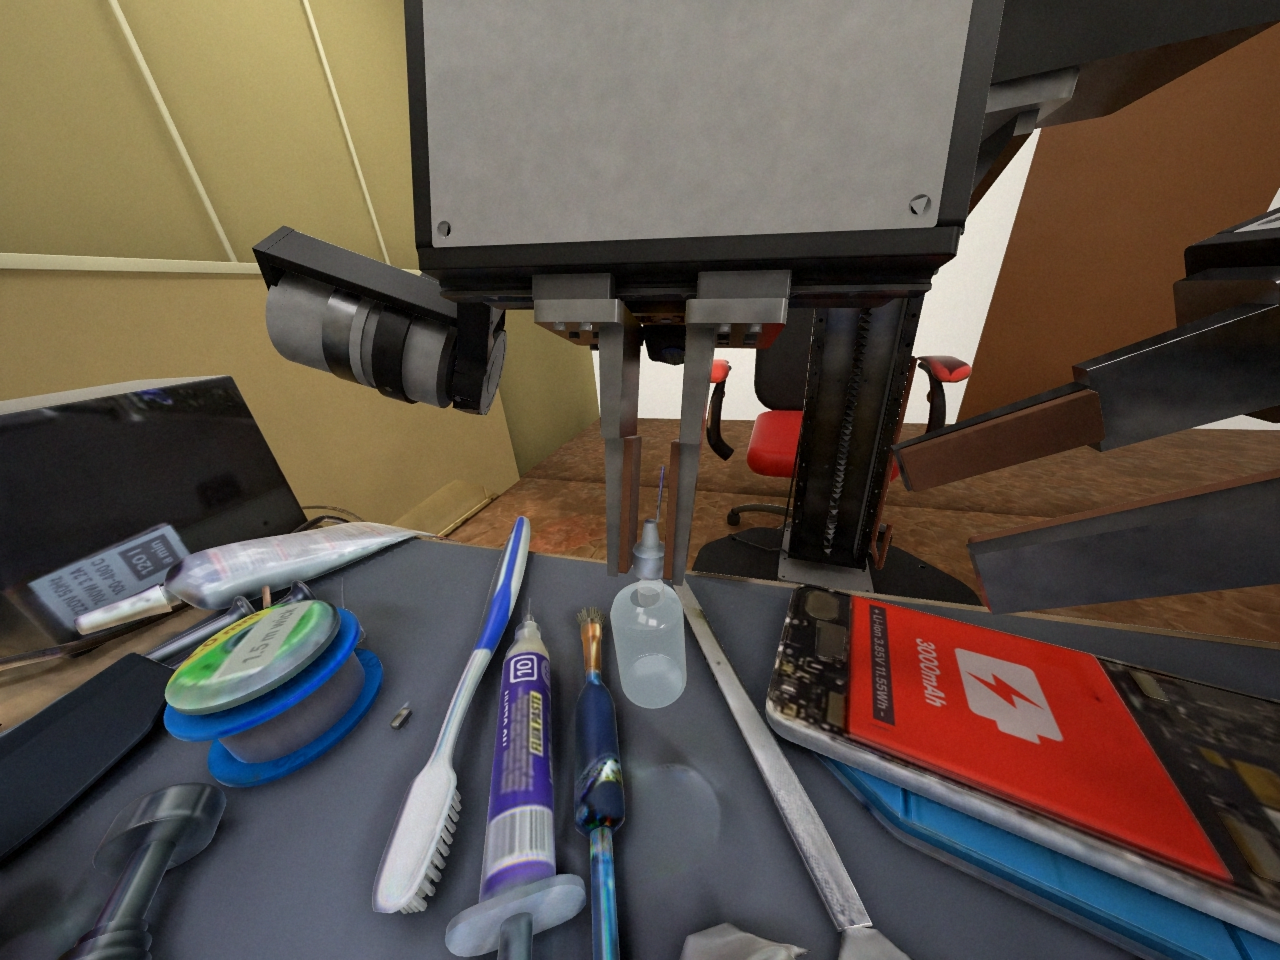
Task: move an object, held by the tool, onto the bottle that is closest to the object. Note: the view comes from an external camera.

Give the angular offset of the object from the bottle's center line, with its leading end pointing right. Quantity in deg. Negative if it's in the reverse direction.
-4
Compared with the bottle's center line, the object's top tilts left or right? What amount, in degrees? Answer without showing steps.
right, 4°
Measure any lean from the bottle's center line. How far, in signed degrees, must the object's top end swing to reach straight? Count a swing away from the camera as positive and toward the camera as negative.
-5°
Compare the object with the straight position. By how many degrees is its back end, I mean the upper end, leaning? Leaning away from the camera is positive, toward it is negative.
+5°
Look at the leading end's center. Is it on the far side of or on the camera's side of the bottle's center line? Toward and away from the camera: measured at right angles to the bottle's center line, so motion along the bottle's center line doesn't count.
far side
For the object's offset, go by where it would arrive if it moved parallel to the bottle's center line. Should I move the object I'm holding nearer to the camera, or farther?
I should move it nearer.
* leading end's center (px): [650, 570]
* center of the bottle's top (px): [650, 585]
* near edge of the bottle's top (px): [651, 594]
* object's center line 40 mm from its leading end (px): [650, 466]
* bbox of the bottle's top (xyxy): [637, 576, 663, 594]
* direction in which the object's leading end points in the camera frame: [0.01, 0.94, 0.35]
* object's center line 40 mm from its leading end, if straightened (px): [642, 470]
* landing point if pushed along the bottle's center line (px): [651, 577]
